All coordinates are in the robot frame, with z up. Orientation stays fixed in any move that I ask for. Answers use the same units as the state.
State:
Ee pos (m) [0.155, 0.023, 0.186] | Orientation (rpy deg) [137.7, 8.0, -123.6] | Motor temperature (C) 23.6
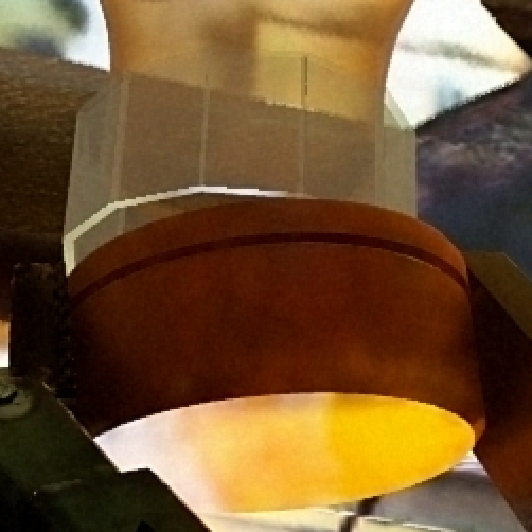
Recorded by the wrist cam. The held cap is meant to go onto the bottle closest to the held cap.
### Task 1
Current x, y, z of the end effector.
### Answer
[0.155, 0.023, 0.186]
